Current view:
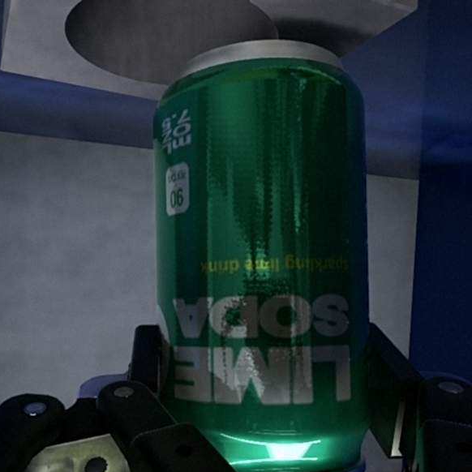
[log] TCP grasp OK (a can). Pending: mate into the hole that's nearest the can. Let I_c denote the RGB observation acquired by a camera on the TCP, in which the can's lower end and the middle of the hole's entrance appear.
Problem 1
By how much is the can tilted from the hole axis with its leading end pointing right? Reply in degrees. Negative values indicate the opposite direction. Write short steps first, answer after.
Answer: Leading end at [254, 79]
50 mm back along its center line: [258, 259]
If it were straight, that would be at [243, 258]
The difference has a component of 14.4 px right
At about 3.63 px/mm, that's 14.4 / 3.63 = 4.0 mm
Its back end leans asin(4.0 / 50) = 5° that way, so its leading end points left
So: -5
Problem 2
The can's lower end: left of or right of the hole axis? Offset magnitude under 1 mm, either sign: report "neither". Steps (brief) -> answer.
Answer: Leading end at [254, 79], hole at [171, 42]
Gap along the axis ≈ 9.6 mm
Pushed straight in, it lands at [256, 45]
Its miss has a component of 85.7 px right
Scale that way ≈ 3.58 px/mm
Offset = 85.7 / 3.58 = 23.9 mm
So: Right
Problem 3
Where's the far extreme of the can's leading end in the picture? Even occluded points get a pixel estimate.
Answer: [247, 110]
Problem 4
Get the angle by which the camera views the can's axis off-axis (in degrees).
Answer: 68 degrees
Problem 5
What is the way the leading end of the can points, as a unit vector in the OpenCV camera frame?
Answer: [-0.02, -1.00, 0.01]
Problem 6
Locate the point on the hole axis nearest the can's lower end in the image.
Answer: [169, 76]
